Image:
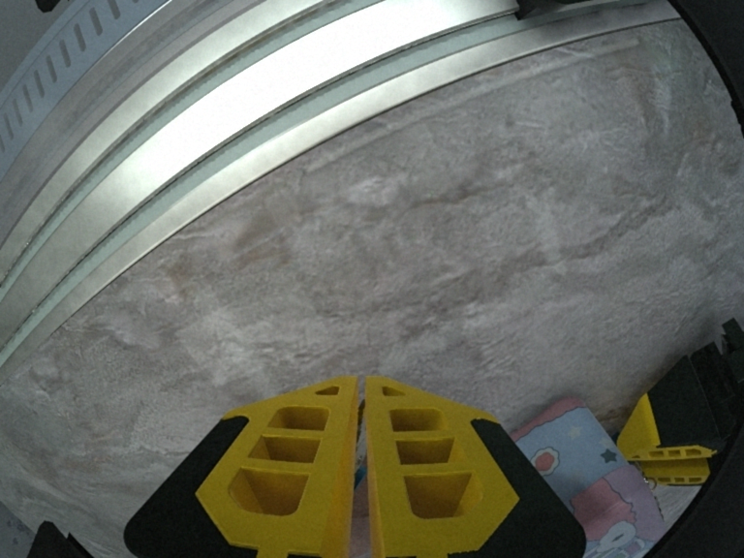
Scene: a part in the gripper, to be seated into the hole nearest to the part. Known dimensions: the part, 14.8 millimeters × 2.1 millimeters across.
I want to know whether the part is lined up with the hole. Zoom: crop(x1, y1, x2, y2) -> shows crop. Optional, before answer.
crop(270, 350, 440, 520)
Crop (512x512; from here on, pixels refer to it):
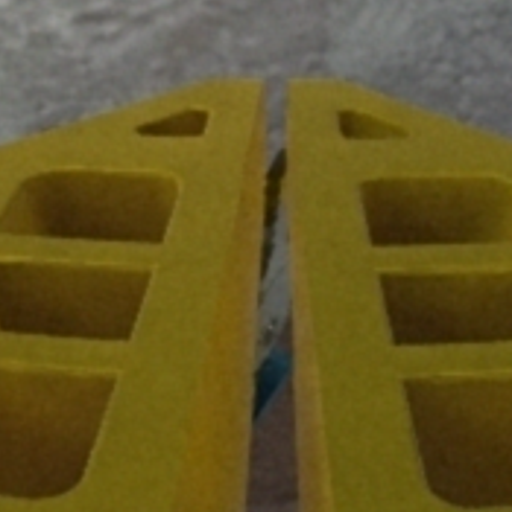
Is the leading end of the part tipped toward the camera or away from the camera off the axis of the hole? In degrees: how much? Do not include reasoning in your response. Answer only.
away, 1°
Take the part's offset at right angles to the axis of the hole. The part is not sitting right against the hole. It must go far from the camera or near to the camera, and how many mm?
Far from the camera, by 3.0 mm.
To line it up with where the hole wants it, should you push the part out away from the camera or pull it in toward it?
Push out
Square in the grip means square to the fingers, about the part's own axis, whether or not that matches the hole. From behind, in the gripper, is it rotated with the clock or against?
with
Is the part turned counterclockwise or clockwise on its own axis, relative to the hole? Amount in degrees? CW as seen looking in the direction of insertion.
0°
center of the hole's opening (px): [246, 404]
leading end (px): [257, 355]
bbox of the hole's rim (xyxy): [199, 355, 290, 457]
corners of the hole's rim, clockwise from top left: [262, 355], [290, 367], [229, 457], [199, 443]
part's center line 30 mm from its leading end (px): [284, 165]
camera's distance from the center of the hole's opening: 13.7 cm
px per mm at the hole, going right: 8.2
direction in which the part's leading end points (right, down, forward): [-0.11, 0.92, 0.37]
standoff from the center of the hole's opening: 13.9 mm
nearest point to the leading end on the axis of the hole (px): [258, 335]
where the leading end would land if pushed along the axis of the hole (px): [245, 423]
